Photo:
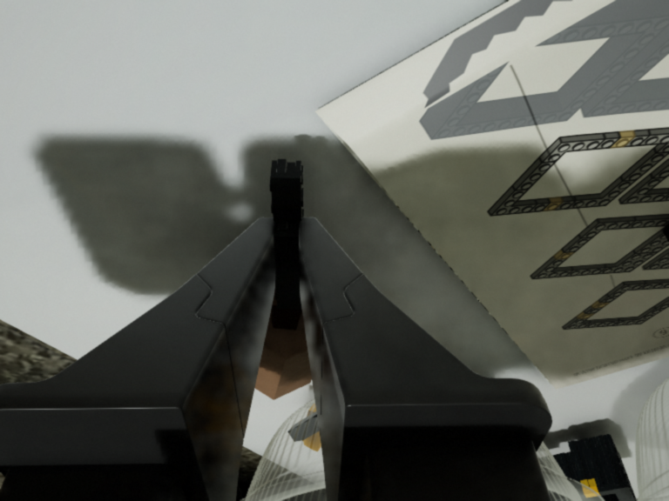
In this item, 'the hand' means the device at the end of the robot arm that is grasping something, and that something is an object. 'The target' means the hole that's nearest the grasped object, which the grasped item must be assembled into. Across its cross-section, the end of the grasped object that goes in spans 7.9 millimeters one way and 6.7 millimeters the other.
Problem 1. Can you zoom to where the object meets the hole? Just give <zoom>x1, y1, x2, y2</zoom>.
<zoom>210, 200, 370, 360</zoom>
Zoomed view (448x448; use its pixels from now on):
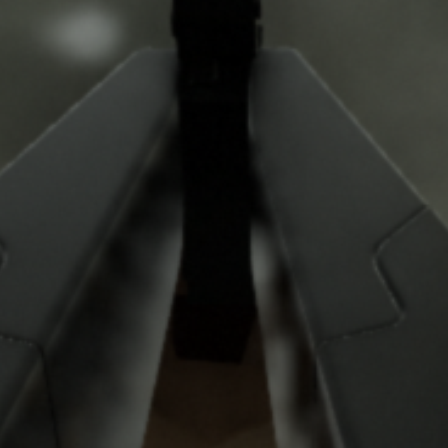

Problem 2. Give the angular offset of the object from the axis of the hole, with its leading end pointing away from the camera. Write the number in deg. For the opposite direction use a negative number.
-3

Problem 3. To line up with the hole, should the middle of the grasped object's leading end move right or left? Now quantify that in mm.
0.5 mm right

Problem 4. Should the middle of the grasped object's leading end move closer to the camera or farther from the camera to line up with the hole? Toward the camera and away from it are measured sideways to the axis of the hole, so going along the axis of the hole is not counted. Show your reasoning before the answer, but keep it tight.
Leading end at (224, 279), hole at (216, 329)
Gap along the axis ≈ 6.5 mm
Pushed straight in, it lands at (215, 315)
Its miss has a component of 13.4 px farther from the camera
Scale that way ≈ 8.06 px/mm
Offset = 13.4 / 8.06 = 1.7 mm
=> Closer

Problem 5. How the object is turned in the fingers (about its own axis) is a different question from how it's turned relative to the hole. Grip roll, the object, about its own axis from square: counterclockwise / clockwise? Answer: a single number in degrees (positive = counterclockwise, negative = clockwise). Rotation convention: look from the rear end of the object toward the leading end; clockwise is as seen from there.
0

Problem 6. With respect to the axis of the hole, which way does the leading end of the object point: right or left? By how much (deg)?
11° right

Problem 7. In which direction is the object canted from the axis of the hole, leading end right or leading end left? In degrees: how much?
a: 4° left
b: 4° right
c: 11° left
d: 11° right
d
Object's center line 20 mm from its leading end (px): (218, 140)
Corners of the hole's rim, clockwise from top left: (174, 293), (259, 302), (258, 366), (171, 358)
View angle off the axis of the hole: 34°
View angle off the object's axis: 40°
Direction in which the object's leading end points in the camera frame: [-0.03, 0.70, 0.71]
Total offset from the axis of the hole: 1.7 mm
